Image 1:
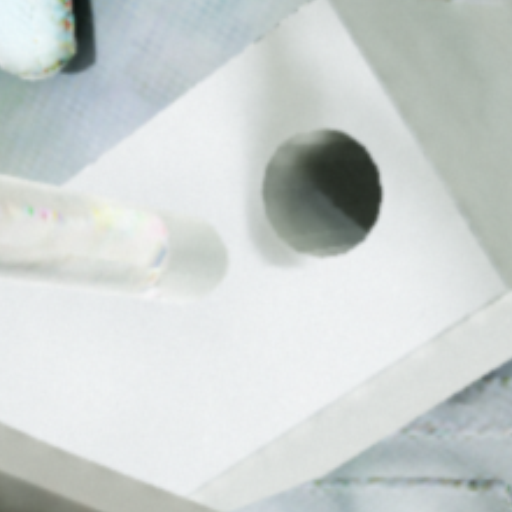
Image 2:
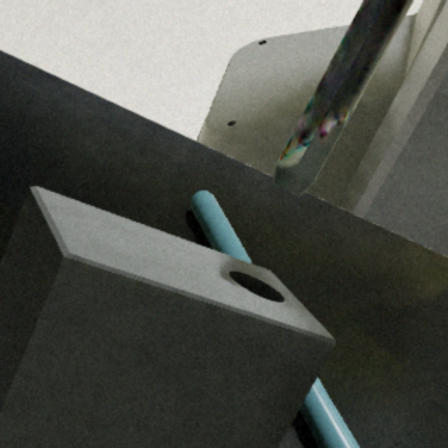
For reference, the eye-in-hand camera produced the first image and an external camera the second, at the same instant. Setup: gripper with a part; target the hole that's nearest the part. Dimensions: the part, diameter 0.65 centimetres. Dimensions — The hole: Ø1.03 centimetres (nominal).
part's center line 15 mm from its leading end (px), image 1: [110, 246]
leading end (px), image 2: [286, 190]
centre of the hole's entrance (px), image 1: [321, 192]
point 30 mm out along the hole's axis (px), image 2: [342, 116]
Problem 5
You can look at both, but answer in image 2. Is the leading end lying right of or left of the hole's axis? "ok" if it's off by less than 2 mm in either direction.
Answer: left
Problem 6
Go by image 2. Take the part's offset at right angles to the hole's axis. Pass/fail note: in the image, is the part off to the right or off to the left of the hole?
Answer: Off to the left
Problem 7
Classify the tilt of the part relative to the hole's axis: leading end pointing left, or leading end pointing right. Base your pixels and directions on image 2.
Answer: left
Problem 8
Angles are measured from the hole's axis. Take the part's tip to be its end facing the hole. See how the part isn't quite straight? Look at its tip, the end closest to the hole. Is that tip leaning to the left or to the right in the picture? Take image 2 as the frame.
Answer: Left
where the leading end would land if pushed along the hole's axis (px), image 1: [292, 248]
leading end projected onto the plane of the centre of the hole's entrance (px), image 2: [239, 284]
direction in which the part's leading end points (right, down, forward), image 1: [0.46, 0.10, 0.88]
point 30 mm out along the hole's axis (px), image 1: [148, 210]
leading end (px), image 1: [201, 261]
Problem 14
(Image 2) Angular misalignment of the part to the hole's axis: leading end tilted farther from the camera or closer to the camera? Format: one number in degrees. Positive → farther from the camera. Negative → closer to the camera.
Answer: -8
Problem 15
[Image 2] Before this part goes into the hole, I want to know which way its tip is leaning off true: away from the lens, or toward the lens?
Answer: Toward the lens
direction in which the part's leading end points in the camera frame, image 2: [-0.47, 0.85, 0.23]
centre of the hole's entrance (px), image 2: [257, 286]
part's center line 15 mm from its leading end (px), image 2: [334, 100]
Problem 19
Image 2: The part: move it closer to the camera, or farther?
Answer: Farther
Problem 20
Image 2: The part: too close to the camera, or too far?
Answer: Too close
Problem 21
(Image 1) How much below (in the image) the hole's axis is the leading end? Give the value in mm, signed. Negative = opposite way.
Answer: 4.1
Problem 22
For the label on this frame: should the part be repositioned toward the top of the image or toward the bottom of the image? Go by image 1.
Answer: Top
